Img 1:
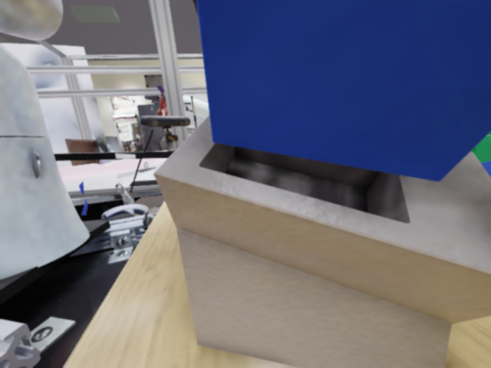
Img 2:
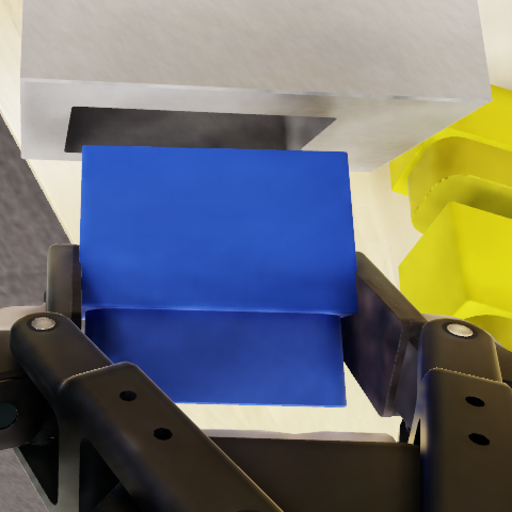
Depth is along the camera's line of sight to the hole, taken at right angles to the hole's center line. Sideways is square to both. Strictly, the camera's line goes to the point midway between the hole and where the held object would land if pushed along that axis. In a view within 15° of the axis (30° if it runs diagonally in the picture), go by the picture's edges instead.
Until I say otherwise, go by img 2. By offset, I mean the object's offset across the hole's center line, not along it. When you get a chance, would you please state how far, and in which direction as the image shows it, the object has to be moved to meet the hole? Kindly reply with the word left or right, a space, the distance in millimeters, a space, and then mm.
left 3 mm
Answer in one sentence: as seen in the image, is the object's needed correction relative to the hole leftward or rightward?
Its needed correction is leftward.
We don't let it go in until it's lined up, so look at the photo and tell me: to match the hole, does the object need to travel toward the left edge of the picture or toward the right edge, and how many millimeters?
Toward the left edge, 3 mm
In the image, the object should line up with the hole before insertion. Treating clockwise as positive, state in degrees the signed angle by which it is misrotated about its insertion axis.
-5°
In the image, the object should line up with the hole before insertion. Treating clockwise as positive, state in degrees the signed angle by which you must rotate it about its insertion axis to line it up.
+5°
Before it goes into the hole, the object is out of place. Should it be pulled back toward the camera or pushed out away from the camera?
Pushed out
